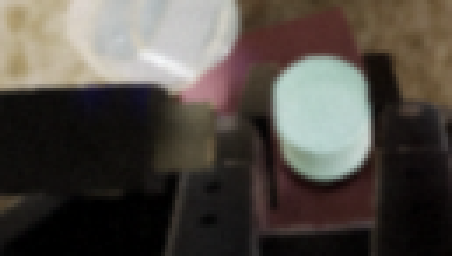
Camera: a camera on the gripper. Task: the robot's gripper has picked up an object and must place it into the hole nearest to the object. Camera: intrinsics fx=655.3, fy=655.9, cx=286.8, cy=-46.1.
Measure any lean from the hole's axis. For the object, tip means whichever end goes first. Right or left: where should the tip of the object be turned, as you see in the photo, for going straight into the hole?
left
